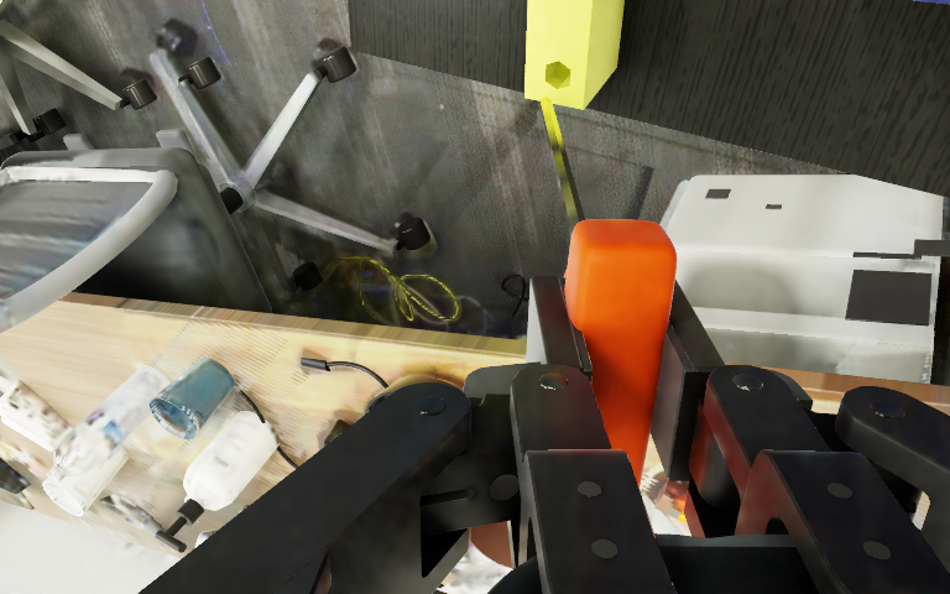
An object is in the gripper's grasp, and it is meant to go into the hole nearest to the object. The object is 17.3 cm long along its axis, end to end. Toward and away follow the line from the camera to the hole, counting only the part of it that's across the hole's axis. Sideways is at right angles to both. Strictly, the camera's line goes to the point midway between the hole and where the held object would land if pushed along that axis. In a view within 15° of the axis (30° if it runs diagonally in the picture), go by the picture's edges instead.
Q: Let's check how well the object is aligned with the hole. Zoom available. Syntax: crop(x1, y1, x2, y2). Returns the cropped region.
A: crop(470, 30, 600, 160)
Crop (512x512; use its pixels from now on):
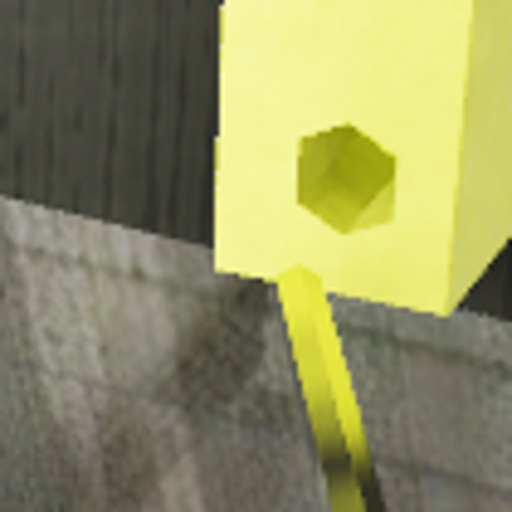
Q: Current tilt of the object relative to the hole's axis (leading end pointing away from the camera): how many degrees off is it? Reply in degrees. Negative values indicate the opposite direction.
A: 21.4
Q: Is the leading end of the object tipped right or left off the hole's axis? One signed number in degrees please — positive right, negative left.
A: -15.3
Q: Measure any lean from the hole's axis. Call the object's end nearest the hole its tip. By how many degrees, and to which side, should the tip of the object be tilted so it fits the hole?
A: 15.3° to the right
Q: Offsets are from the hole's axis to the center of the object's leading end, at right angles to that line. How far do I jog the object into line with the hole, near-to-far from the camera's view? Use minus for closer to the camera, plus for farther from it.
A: -7.8 mm
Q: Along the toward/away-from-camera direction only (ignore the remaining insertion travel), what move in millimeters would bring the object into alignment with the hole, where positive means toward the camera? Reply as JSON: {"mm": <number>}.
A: {"mm": 7.8}
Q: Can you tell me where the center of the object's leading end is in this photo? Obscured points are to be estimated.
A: [296, 285]
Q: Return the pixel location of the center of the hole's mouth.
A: [346, 179]
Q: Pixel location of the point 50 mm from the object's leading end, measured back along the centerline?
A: [341, 497]
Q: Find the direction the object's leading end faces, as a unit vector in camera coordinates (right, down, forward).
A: [0.00, -0.53, 0.85]
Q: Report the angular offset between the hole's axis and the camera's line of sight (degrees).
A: 30.7 degrees
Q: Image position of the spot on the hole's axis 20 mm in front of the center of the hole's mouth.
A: [263, 271]
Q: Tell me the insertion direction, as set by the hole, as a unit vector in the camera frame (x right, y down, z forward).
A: [0.42, -0.58, 0.69]
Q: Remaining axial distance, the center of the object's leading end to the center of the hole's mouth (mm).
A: 5.9 mm
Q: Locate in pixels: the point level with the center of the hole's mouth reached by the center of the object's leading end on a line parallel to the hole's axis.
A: [319, 258]
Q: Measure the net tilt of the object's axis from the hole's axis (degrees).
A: 26.1 degrees
